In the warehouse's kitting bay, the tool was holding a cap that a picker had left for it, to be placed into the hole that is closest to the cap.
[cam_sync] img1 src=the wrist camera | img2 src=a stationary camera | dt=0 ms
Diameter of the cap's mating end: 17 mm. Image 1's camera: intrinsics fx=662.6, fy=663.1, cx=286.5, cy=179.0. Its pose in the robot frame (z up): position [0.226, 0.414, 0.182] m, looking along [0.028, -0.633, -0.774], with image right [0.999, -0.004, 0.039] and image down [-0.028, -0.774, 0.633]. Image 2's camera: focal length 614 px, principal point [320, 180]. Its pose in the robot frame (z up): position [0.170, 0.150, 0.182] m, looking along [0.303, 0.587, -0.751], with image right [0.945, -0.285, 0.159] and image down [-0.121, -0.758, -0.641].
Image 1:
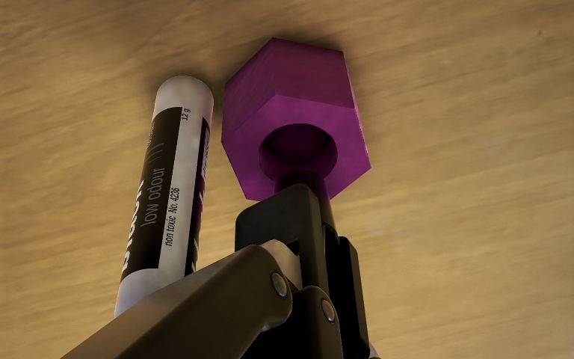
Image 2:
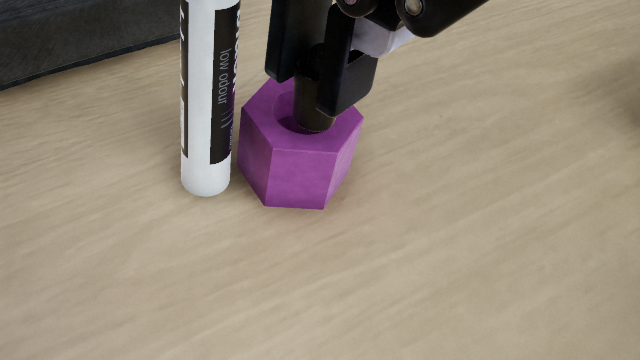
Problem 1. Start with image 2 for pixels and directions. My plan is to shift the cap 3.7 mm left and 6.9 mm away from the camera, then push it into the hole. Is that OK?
Yes. It's already straight, so go ahead.
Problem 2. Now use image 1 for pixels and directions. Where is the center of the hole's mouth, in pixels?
[297, 156]
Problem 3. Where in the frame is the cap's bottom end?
[300, 189]
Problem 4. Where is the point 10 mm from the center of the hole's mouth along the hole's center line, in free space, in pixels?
[299, 178]
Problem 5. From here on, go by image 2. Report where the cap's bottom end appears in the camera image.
[313, 116]
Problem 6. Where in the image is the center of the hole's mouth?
[303, 111]
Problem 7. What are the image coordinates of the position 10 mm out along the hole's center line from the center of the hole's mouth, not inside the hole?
[307, 90]
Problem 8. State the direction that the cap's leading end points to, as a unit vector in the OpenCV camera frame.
[-0.15, 0.64, 0.76]
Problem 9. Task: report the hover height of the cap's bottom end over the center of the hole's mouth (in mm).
5.2
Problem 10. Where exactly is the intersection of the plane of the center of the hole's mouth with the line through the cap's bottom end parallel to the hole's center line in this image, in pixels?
[311, 126]
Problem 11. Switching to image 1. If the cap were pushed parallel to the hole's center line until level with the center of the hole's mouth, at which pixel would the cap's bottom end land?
[299, 177]
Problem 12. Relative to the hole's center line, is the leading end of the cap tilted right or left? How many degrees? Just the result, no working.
1° right
